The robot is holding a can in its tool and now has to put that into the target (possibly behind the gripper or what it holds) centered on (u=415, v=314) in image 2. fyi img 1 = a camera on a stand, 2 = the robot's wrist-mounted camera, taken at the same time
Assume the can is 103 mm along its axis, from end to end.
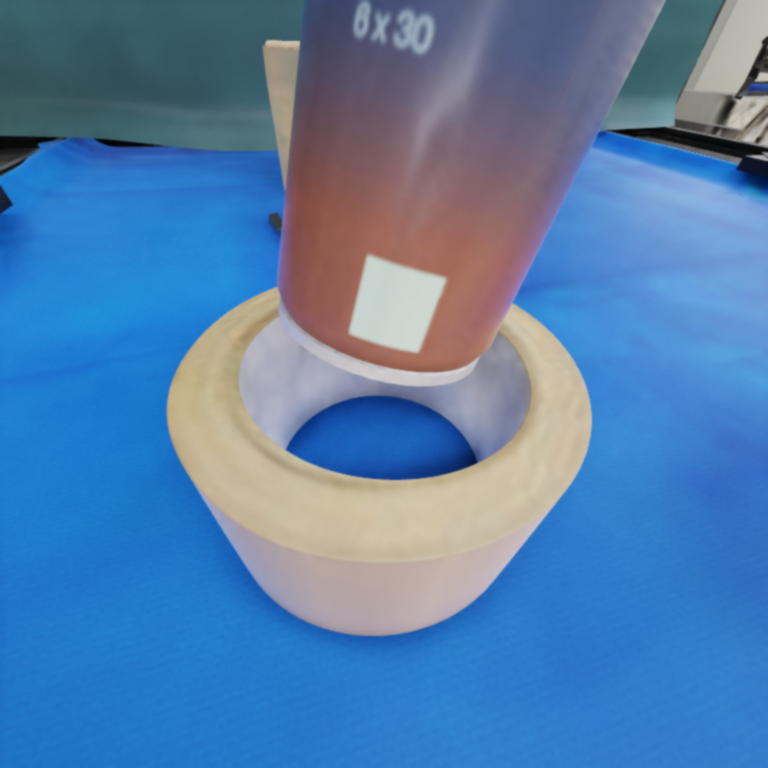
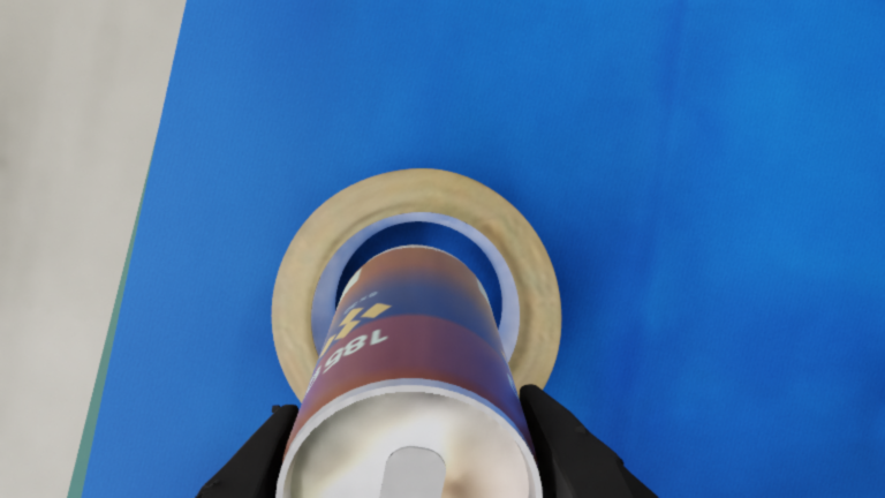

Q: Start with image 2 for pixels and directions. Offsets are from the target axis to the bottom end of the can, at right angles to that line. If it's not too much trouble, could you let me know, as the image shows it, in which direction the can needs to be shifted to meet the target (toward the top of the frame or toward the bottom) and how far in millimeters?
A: Toward the bottom of the frame, 1.0 mm

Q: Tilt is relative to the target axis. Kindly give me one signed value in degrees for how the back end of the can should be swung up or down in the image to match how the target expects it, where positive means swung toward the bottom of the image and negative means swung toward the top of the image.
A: -16°
